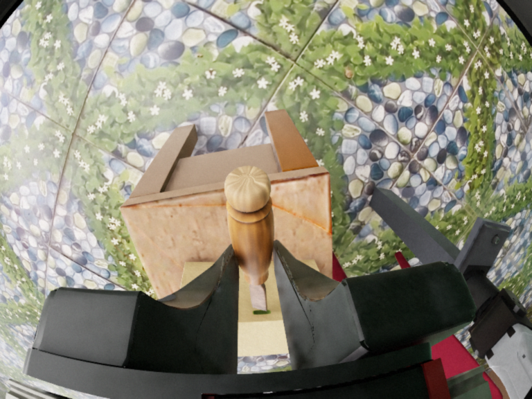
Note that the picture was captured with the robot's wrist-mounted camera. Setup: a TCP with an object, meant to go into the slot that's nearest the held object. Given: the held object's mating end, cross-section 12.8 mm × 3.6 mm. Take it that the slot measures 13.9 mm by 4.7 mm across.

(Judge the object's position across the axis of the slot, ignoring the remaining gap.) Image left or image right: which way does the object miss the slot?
Image left
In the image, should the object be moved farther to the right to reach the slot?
Yes
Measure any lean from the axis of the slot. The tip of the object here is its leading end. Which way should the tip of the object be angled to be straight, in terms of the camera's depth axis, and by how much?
Toward the camera, 26°
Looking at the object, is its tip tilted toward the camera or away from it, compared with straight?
away
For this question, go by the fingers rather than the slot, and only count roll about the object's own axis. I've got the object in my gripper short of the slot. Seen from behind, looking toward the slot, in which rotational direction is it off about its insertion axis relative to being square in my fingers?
Clockwise
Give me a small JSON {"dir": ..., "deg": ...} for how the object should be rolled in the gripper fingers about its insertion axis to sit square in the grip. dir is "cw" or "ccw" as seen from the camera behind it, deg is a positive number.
{"dir": "ccw", "deg": 21}
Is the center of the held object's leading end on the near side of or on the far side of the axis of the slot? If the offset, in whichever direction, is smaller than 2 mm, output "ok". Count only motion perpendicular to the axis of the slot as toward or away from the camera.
ok
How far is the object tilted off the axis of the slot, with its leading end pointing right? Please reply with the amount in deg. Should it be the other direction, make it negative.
+3
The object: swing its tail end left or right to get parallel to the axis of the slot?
right
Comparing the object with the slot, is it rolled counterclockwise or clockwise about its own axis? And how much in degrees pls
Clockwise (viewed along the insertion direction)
clockwise, 24°
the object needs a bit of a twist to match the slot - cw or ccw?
ccw
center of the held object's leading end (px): (259, 309)
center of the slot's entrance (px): (261, 312)
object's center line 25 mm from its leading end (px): (258, 299)
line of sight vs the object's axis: 18°
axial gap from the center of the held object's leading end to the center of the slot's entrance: 4 mm
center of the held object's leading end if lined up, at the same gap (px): (261, 308)
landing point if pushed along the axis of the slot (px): (259, 312)
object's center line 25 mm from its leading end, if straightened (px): (261, 287)
